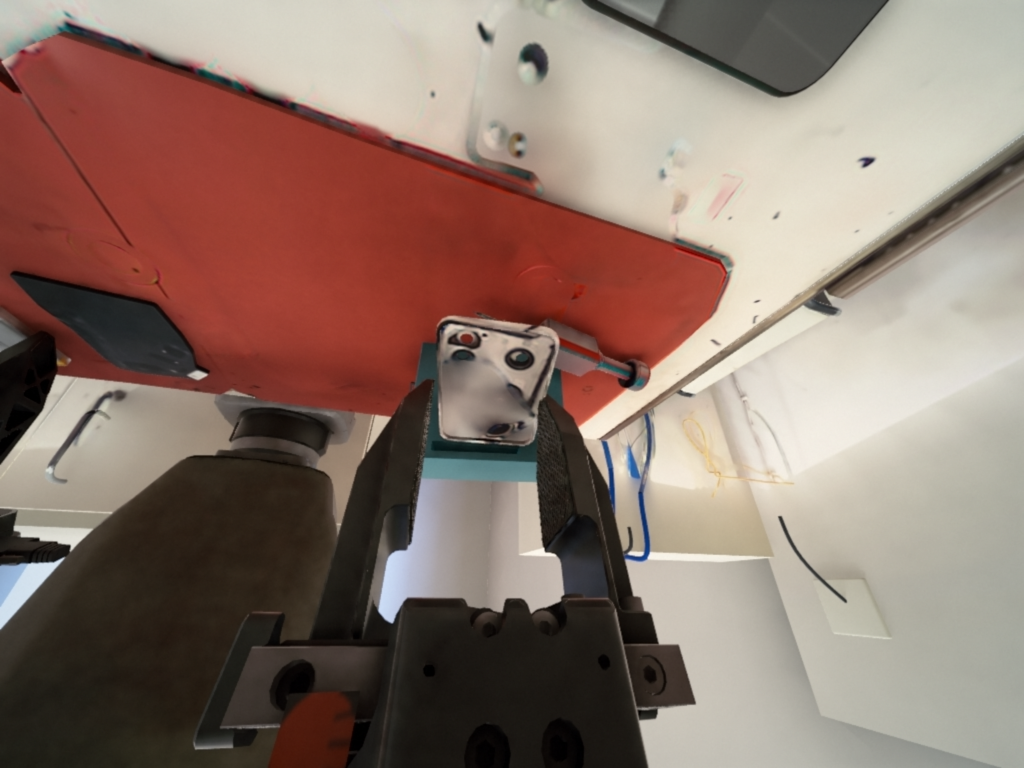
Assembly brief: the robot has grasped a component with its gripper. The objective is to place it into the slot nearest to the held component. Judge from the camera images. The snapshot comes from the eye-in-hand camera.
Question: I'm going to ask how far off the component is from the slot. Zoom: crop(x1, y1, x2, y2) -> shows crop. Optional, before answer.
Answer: crop(370, 230, 610, 470)
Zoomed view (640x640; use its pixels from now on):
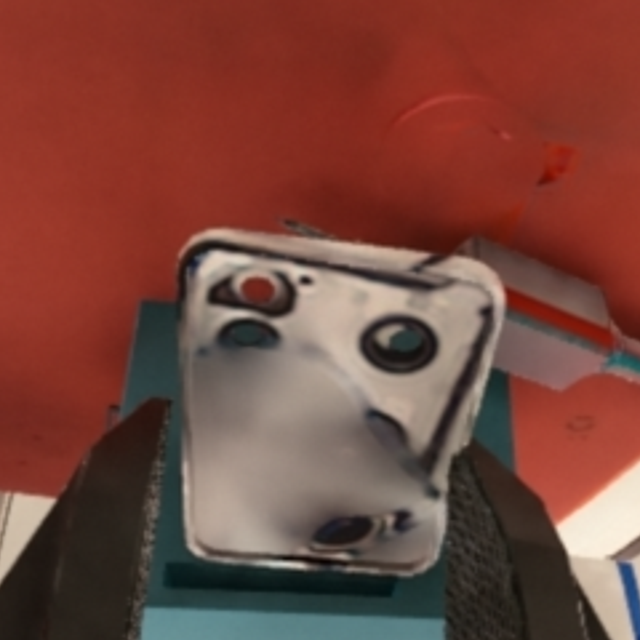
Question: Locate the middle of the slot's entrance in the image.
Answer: (283, 579)
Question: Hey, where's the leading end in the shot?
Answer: (311, 562)
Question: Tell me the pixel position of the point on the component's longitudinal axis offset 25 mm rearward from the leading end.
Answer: (323, 463)
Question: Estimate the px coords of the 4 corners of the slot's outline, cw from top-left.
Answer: (165, 561), (400, 571), (400, 597), (161, 587)
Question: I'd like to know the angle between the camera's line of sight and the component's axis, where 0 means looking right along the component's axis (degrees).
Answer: 35
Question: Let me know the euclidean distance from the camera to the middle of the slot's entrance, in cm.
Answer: 16.6 cm
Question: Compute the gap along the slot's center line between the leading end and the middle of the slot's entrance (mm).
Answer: 14
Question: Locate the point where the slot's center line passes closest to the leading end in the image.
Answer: (284, 549)
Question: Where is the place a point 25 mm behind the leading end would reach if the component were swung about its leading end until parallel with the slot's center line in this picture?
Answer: (317, 496)
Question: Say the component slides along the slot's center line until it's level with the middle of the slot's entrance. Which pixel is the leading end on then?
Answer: (307, 592)
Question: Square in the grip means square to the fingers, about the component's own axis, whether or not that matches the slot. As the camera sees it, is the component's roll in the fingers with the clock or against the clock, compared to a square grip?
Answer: with the clock
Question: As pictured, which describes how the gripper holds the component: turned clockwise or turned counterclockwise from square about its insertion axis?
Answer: It's held turned clockwise from square.
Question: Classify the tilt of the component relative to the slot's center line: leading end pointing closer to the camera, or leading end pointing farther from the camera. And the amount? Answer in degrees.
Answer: 13° closer
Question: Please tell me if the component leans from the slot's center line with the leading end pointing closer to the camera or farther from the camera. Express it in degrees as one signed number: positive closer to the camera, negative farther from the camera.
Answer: +13
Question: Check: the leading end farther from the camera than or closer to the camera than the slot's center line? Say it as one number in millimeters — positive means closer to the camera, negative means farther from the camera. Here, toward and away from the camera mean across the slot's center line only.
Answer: +2
